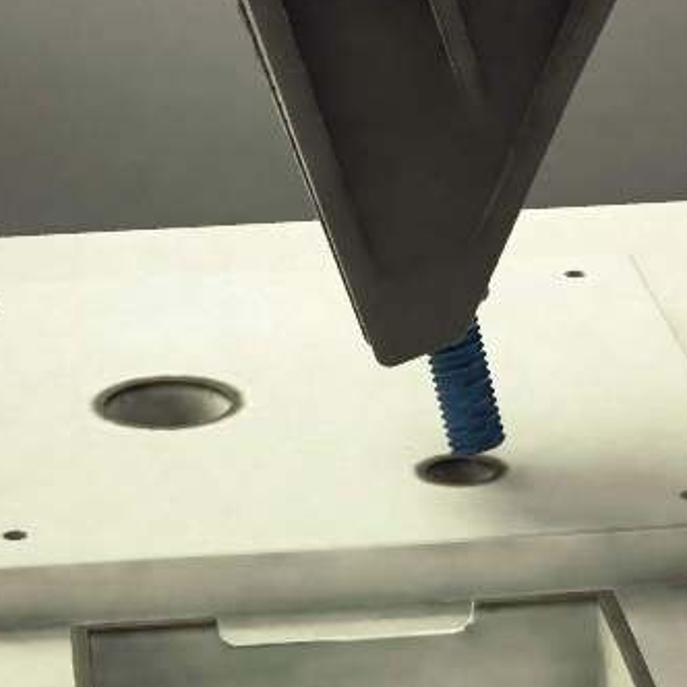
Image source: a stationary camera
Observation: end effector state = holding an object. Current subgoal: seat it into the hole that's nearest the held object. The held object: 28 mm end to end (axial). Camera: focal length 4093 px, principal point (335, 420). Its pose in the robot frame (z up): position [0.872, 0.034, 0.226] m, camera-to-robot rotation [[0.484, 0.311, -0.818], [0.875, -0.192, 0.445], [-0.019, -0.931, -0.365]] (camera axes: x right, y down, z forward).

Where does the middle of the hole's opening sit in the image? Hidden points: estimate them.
(460, 470)
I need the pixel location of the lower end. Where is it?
(478, 447)
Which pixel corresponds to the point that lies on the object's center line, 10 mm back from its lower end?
(462, 377)
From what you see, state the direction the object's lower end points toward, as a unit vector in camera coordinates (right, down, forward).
[0.22, 0.95, 0.20]
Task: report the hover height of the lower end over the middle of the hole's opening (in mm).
3
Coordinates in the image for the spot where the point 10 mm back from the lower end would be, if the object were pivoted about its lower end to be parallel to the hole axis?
(477, 378)
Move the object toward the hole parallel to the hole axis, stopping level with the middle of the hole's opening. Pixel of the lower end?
(478, 470)
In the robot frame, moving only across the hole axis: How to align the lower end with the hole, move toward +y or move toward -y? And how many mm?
2 mm -y
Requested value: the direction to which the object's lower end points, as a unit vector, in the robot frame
[0.24, 0.10, -0.97]
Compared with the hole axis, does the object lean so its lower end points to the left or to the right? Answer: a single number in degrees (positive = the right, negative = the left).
12
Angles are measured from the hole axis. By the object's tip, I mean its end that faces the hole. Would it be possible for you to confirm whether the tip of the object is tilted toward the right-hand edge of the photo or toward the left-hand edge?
It is tilted toward the right-hand edge.
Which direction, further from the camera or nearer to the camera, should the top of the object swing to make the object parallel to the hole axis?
nearer
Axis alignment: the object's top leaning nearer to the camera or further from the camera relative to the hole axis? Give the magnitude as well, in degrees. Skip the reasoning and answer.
9 deg further
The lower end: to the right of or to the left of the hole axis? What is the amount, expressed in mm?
2 mm right
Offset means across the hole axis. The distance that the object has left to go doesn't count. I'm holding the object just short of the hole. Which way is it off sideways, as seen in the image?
Right.
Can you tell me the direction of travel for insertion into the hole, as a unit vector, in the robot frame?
[0.00, 0.00, -1.00]
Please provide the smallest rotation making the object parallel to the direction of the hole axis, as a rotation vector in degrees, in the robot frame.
[-6, 14, 0]
